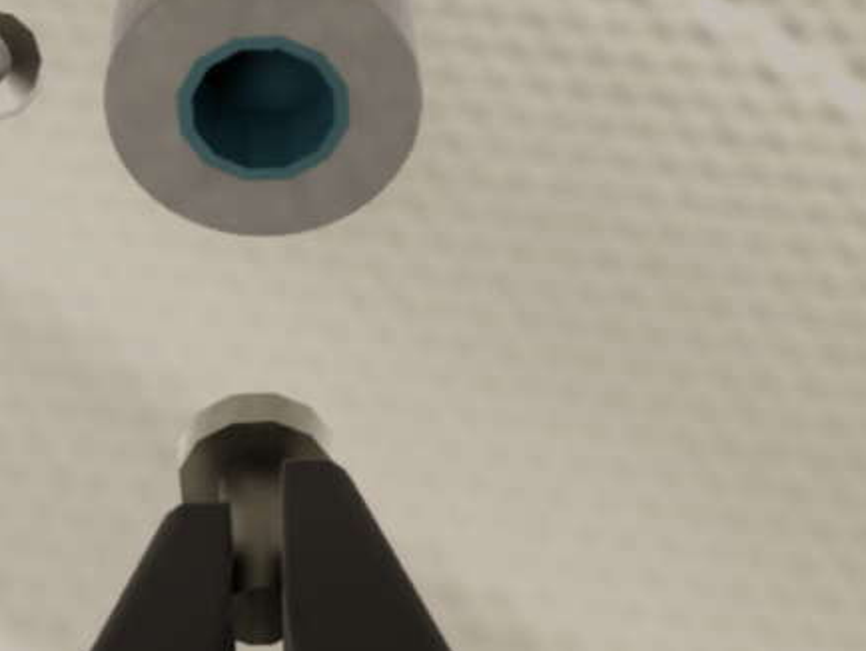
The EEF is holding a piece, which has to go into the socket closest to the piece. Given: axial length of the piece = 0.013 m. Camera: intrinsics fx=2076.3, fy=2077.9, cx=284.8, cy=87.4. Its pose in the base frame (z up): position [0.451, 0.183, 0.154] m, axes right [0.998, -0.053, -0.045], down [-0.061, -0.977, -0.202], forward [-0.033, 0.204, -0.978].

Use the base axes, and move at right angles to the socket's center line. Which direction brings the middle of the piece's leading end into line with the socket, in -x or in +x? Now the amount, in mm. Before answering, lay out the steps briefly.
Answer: Move right ≈ 0.2 mm, along [1.00, -0.06, -0.06]
Move away from the camera ≈ -2.4 mm, along [-0.08, -0.71, -0.69]
x: 0.2 × 1.0 + -2.4 × -0.08 = 0.4 mm
Answer: +x, 0.4 mm

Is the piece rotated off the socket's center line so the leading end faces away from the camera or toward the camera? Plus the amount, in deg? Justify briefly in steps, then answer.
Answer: If it were straight, the piece would be seen about 42° from end-on
It's seen about 42° from end-on
Its back end leans 42 - 42 = 0°
Answer: 0°

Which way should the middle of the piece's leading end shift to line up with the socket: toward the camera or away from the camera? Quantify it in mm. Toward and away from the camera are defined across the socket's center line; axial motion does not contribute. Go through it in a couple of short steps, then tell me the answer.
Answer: Leading end at [257, 452], socket at [263, 110]
Gap along the axis ≈ 32.9 mm
Pushed straight in, it lands at [260, 138]
Its miss has a component of 28.6 px away from the camera
Scale that way ≈ 11.68 px/mm
Offset = 28.6 / 11.68 = 2.4 mm
Answer: toward, 2.4 mm

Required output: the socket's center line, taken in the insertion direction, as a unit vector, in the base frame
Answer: [0.00, 0.70, -0.72]

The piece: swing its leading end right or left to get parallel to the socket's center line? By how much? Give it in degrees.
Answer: right, 1°

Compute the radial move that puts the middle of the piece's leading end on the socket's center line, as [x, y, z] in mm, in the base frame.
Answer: [0.4, 1.7, 1.7]
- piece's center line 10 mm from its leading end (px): [258, 576]
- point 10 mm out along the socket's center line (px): [262, 191]
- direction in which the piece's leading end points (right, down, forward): [-0.02, -0.52, 0.85]
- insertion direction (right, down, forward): [0.00, -0.54, 0.84]
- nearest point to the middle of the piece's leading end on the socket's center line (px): [261, 420]
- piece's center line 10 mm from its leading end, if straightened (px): [256, 578]
